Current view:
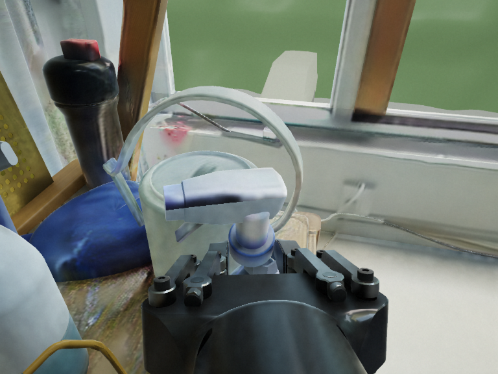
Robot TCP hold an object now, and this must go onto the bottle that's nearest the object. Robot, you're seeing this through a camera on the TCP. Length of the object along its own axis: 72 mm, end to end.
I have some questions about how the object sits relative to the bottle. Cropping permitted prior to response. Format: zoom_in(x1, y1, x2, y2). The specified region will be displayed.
zoom_in(170, 110, 370, 310)
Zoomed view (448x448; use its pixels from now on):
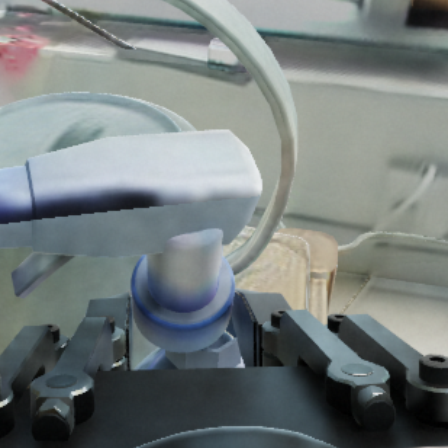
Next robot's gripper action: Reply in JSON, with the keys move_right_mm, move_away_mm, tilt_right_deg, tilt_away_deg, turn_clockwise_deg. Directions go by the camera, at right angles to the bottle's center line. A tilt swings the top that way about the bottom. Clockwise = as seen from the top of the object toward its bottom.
{"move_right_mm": 8.0, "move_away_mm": 0.1, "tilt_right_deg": -1, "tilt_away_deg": 17, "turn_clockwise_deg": 0}
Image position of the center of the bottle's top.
[205, 322]
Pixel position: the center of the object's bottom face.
[181, 306]
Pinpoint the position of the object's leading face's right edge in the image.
[231, 309]
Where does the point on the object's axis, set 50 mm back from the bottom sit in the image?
[186, 215]
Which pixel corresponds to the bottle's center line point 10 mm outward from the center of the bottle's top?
[206, 299]
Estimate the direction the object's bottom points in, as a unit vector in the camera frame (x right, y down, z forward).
[-0.02, 0.63, 0.77]
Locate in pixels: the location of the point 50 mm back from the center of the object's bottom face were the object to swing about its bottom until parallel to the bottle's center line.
[186, 177]
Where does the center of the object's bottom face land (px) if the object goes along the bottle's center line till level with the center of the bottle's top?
[181, 321]
